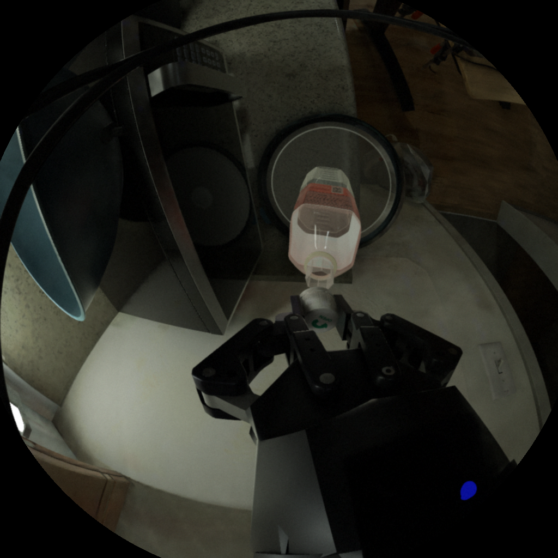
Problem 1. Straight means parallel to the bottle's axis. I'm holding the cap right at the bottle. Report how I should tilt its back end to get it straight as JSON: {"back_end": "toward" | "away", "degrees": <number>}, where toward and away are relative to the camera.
{"back_end": "away", "degrees": 3.7}
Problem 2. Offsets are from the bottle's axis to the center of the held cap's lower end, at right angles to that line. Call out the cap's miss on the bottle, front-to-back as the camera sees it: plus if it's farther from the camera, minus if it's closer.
+6 mm
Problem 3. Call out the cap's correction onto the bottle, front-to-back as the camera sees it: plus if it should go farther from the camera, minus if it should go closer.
-6 mm
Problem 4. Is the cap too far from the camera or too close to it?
Too far from the camera, by 6 mm.
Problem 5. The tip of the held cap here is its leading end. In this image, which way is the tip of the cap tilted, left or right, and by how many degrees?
Left, 12.9 degrees
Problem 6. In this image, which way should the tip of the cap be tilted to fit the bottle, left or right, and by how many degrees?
Right, 12.9 degrees
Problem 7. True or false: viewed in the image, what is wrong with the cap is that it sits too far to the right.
False
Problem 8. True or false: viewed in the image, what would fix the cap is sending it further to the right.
True
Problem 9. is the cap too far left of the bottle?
yes
